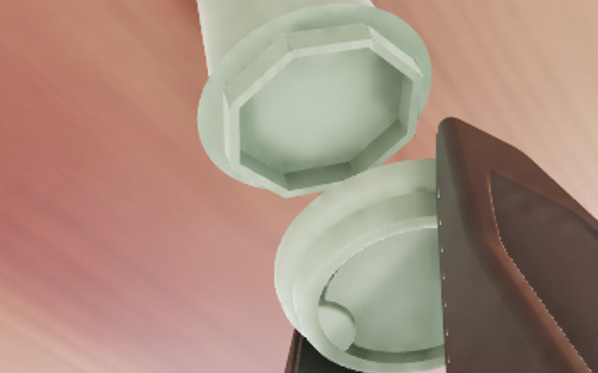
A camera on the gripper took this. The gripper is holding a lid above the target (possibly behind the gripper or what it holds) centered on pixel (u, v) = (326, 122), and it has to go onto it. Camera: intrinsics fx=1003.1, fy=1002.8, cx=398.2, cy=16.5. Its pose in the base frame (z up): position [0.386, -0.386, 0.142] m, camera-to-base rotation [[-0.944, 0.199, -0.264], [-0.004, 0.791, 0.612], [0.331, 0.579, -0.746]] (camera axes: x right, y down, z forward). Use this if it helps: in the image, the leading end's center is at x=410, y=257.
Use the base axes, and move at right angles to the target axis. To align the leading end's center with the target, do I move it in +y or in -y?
-y

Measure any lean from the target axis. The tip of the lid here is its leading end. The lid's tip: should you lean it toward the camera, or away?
toward

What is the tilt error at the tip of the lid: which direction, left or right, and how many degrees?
Right, 8.5°

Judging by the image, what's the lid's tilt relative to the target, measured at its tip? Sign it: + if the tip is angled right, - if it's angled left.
8.5°

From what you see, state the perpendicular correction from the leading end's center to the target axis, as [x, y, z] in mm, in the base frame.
[4.9, -6.2, 0.0]

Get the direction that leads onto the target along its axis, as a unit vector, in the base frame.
[0.00, 0.00, -1.00]

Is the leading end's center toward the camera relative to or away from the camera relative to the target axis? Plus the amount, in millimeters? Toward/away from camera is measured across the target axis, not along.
Away, 7.3 mm

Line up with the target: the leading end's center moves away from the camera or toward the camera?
Toward

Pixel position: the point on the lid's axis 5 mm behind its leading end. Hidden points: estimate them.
x=417, y=287

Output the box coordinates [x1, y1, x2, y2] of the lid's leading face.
[274, 156, 542, 343]

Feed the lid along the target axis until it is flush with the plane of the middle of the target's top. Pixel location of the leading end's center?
x=360, y=145
